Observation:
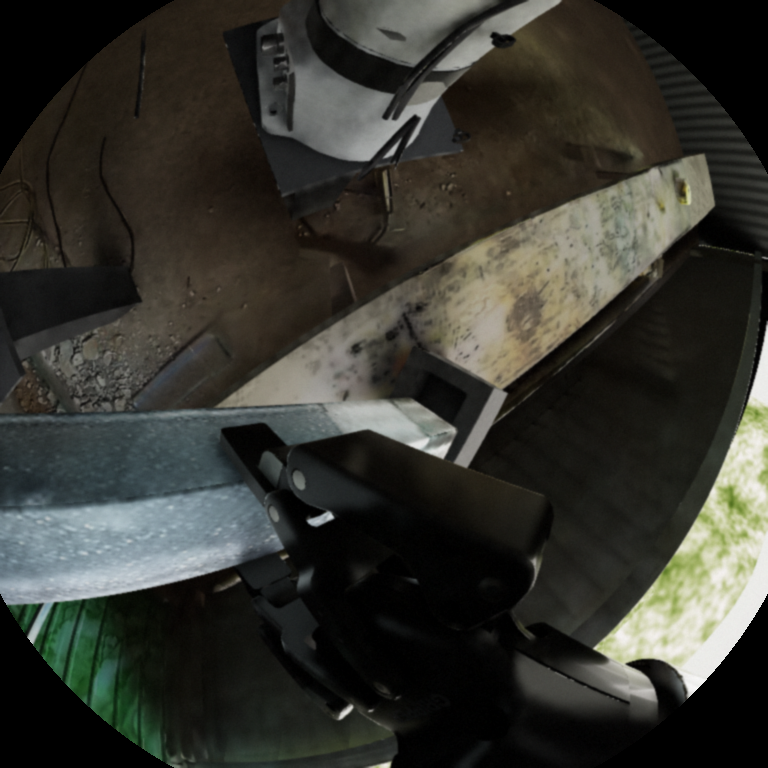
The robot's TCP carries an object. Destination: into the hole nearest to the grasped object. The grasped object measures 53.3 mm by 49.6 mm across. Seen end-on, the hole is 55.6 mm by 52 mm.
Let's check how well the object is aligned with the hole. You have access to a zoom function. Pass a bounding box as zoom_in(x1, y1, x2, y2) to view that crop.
zoom_in(130, 280, 570, 720)
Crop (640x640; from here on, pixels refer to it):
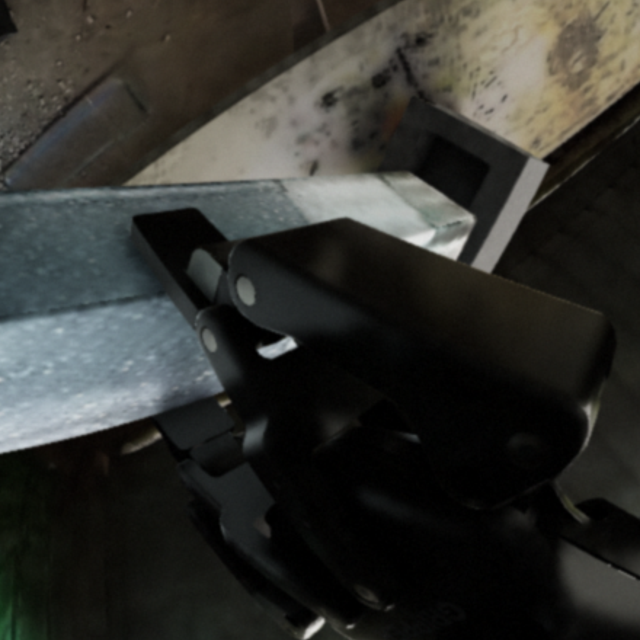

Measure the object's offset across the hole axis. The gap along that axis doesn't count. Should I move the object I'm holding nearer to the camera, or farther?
I should move it farther.

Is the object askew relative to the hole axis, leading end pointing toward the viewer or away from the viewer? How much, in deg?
away, 2°

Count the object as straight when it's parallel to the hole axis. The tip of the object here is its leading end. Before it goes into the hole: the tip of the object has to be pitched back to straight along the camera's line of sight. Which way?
Toward the lens

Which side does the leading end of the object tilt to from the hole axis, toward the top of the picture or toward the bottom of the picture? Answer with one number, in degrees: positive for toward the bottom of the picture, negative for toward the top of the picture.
-8

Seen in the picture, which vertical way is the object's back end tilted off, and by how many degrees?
Down, 8°

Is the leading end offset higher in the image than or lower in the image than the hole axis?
lower

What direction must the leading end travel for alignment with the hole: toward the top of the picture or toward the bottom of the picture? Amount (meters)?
up, 0.0272 m

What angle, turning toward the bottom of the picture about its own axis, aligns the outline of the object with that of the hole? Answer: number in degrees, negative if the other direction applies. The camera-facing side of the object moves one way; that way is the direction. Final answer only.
-1
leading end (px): (419, 235)
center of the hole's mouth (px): (435, 187)
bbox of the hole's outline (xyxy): [386, 126, 491, 251]
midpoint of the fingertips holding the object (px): (147, 292)
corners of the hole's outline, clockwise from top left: (424, 126), (491, 165), (445, 251), (386, 205)
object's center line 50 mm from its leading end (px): (357, 252)
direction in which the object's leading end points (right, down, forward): [0.64, 0.00, 0.77]
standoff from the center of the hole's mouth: 0.0228 m
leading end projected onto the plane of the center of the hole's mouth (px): (442, 234)
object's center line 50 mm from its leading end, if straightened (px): (355, 236)
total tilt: 8°
